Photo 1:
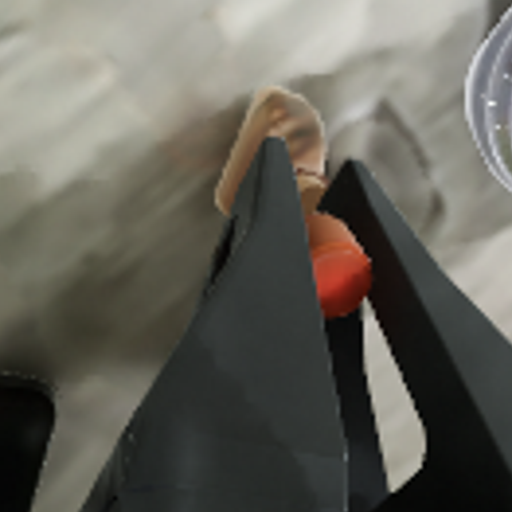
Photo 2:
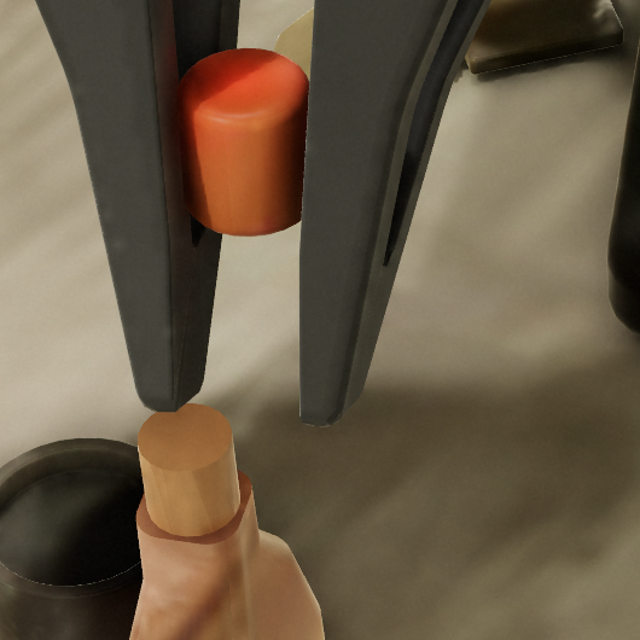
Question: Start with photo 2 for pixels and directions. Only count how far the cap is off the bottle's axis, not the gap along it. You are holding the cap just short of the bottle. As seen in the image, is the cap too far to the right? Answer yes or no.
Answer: Yes
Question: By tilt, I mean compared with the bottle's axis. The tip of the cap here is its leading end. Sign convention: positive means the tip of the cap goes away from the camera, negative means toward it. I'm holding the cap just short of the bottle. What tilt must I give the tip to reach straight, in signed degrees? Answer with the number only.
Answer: 4.0
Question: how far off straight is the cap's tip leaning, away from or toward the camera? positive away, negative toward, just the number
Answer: -4.0°
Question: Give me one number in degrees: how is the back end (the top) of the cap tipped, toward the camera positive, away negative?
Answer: -4.0°
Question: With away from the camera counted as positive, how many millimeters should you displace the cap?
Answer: 2.3 mm
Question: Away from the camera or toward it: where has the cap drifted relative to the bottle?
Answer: Toward it
